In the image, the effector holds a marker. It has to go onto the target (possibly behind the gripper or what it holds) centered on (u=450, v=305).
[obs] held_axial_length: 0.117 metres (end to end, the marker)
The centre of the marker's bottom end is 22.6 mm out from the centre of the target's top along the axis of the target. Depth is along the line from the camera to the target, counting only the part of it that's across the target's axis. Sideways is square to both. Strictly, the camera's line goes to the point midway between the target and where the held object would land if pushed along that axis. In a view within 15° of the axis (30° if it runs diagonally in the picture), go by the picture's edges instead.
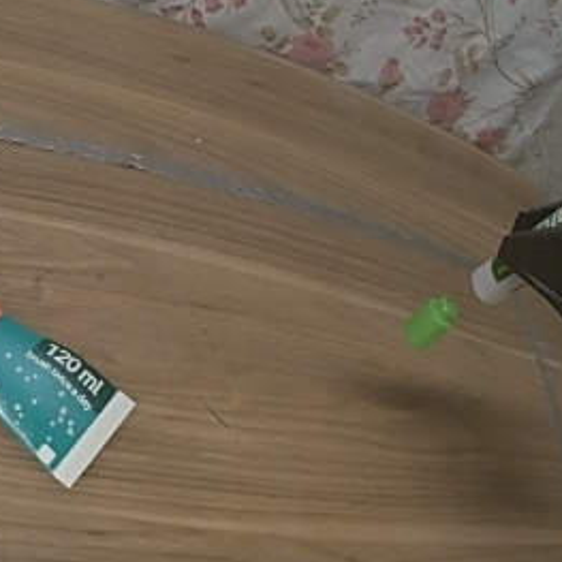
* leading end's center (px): (485, 287)
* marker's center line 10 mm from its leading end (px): (499, 277)
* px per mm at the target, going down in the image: 2.1
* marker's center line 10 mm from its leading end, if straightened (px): (499, 273)
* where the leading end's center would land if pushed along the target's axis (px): (453, 315)
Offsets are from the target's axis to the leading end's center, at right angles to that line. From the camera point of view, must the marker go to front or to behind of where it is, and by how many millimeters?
To behind, 3.8 mm
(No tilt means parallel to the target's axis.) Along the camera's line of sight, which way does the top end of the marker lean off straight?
Toward the camera
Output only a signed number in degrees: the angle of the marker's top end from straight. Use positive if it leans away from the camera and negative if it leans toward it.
-14
